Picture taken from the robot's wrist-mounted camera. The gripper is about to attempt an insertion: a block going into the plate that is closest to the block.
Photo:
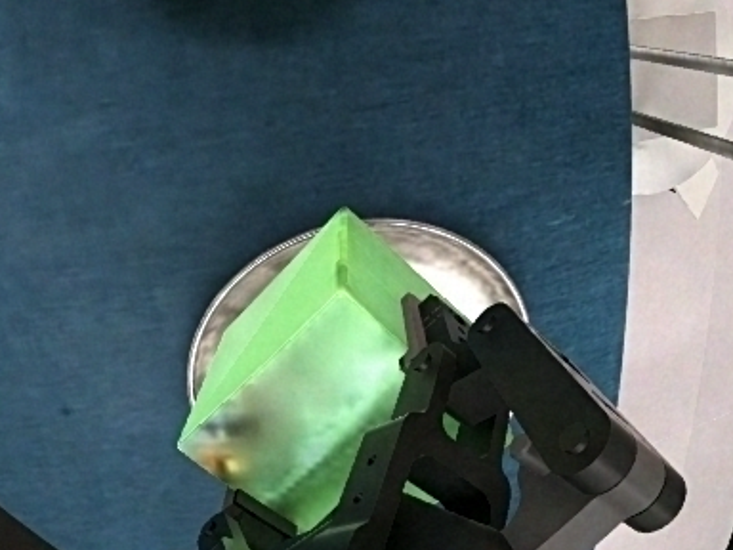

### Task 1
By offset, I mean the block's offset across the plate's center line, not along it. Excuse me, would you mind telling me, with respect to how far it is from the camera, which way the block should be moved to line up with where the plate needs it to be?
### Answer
Farther from the camera
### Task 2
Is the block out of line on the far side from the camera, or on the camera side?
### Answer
On the camera side, 30.1 mm.
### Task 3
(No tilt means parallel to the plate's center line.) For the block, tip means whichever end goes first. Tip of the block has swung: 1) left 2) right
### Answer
2
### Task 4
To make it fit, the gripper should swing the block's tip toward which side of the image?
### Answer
Left
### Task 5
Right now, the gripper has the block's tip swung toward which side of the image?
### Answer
Right
